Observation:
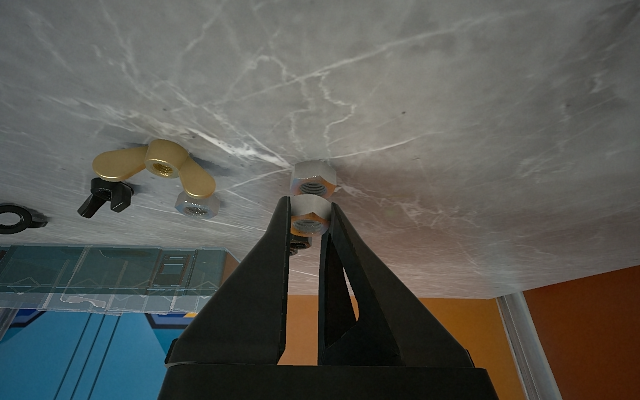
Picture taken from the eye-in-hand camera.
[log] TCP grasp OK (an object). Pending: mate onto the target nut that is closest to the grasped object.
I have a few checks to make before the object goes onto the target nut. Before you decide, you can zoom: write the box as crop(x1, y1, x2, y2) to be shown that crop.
crop(260, 150, 360, 250)
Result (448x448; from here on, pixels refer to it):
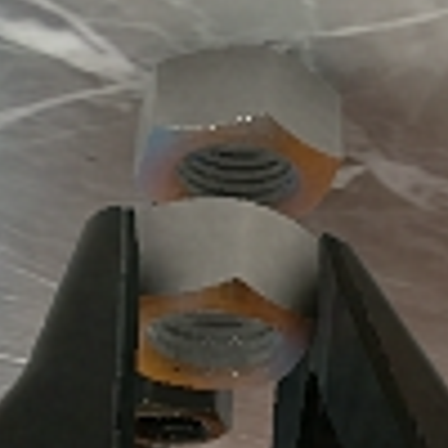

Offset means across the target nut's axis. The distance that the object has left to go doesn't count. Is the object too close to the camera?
Yes.

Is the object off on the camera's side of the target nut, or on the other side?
the camera's side

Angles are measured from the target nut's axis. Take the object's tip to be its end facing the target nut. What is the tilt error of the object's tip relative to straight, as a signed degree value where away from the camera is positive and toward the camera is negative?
+4°

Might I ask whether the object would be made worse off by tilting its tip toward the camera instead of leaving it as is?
No

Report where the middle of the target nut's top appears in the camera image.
(235, 181)

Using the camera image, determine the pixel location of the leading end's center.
(215, 252)

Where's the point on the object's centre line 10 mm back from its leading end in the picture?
(211, 329)

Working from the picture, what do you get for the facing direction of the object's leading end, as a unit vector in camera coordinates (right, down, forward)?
[0.02, -0.84, 0.55]

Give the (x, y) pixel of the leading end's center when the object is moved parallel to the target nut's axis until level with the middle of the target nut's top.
(219, 170)
